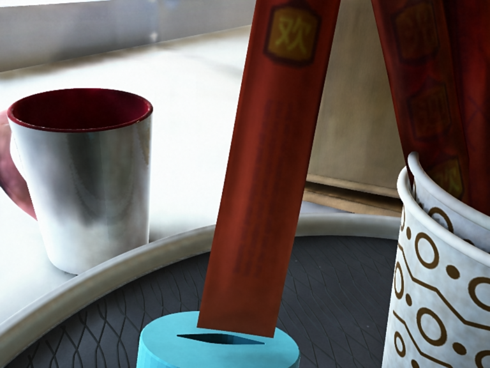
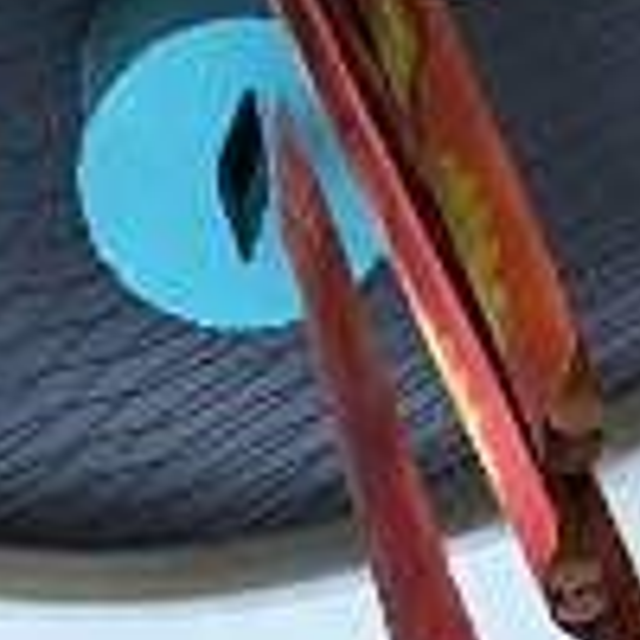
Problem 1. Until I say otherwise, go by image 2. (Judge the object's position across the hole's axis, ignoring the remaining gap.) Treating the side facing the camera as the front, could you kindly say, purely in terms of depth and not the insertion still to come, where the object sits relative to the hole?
In front of it
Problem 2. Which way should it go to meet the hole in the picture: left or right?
Left
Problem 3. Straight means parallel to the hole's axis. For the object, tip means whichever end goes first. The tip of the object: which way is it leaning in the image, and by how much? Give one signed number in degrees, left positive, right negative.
3°
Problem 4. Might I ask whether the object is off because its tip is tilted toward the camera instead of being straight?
No
